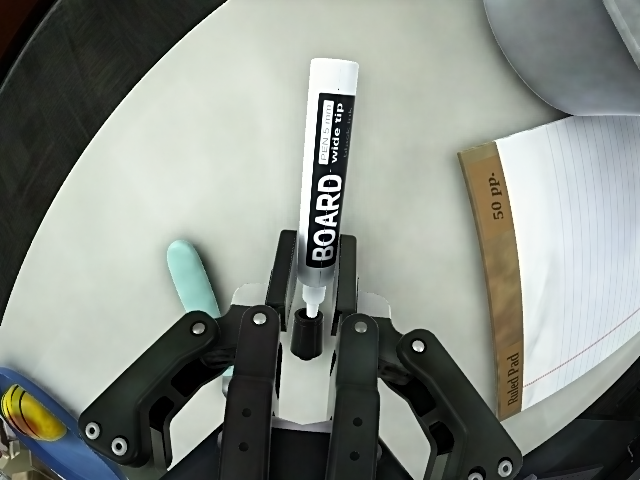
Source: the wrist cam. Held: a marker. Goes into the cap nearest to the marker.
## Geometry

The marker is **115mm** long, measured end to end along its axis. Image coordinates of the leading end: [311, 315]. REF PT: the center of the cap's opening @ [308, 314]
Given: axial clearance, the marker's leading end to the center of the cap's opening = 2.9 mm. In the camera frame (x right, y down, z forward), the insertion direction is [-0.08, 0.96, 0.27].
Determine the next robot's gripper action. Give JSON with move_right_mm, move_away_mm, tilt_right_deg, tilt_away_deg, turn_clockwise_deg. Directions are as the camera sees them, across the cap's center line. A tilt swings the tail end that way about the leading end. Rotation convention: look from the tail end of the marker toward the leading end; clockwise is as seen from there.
{"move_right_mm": -1.5, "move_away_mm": 5.9, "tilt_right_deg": -1, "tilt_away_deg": 13, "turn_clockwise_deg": 0}

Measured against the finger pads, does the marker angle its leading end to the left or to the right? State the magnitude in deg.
0°
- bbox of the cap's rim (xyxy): [298, 309, 319, 319]
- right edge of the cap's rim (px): [319, 315]
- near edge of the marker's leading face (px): [311, 319]
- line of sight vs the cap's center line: 60°
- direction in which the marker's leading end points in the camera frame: [-0.08, 0.87, 0.48]
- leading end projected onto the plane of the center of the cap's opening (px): [311, 320]
